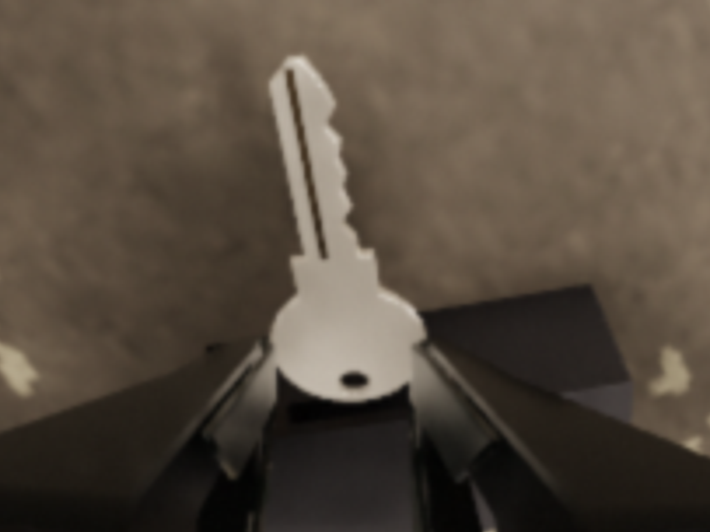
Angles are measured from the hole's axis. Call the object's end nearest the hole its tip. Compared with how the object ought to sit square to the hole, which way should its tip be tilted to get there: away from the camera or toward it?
Toward it
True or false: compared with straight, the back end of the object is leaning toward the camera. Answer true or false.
true
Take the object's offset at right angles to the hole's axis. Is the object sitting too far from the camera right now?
No
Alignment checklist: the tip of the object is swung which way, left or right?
left
